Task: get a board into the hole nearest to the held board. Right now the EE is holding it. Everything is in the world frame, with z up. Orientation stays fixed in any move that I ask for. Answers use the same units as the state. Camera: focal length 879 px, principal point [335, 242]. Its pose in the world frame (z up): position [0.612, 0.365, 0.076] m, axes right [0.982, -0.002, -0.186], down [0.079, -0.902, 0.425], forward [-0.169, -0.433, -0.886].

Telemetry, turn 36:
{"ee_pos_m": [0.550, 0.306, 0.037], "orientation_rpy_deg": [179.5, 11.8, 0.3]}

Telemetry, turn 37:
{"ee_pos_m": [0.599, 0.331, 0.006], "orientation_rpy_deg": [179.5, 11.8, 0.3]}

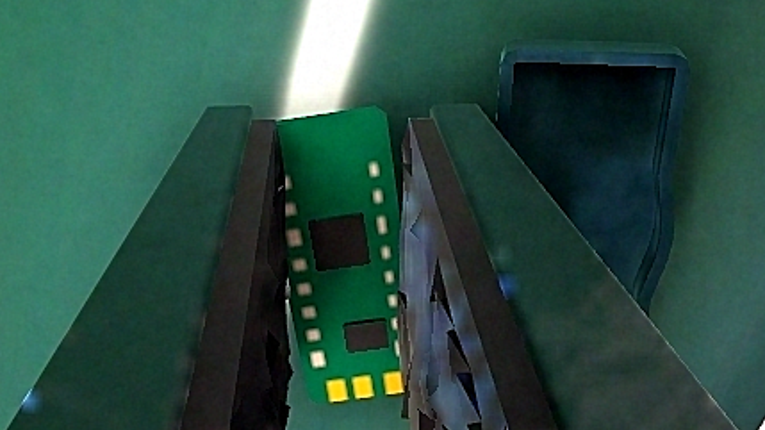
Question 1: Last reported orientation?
[179.5, 11.8, 0.3]

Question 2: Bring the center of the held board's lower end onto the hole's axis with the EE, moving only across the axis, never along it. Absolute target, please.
[0.619, 0.334, 0.006]

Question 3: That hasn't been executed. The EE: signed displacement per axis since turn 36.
[0.049, 0.025, -0.031]
